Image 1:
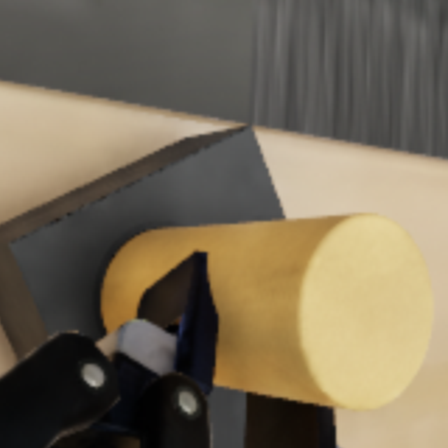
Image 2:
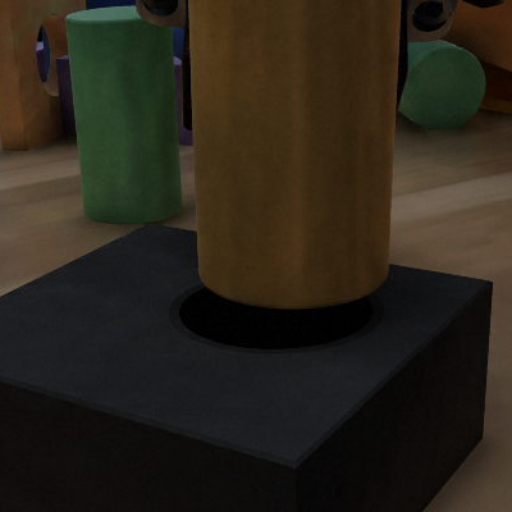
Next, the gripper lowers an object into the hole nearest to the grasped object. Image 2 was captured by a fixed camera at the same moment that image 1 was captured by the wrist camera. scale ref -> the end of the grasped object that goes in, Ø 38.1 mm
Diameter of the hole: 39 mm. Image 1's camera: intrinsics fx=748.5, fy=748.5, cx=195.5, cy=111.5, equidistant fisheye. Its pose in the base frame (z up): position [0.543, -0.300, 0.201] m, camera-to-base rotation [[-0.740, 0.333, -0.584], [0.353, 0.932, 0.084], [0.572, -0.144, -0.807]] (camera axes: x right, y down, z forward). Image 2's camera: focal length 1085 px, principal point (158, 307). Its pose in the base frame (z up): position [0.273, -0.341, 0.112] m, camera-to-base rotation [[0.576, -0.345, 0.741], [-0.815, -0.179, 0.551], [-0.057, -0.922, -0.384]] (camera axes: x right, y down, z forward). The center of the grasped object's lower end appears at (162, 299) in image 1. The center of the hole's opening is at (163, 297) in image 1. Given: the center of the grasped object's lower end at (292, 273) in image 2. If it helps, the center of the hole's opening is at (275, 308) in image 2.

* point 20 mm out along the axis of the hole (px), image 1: (205, 302)
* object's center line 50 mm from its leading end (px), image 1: (290, 309)
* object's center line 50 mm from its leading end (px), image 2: (291, 20)
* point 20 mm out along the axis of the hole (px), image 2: (273, 214)
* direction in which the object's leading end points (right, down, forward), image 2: [0.05, 0.92, 0.40]
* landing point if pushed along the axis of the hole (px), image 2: (292, 304)
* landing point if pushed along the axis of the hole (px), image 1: (149, 298)
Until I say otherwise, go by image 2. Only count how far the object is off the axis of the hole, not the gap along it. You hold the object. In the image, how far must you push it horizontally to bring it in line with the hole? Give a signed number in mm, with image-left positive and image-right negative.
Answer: +4 mm
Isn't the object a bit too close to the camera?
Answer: No
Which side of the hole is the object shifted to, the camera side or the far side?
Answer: The far side, 2 mm.
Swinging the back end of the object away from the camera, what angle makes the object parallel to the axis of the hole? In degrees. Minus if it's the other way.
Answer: 1
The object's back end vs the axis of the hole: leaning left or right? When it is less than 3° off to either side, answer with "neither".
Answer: neither
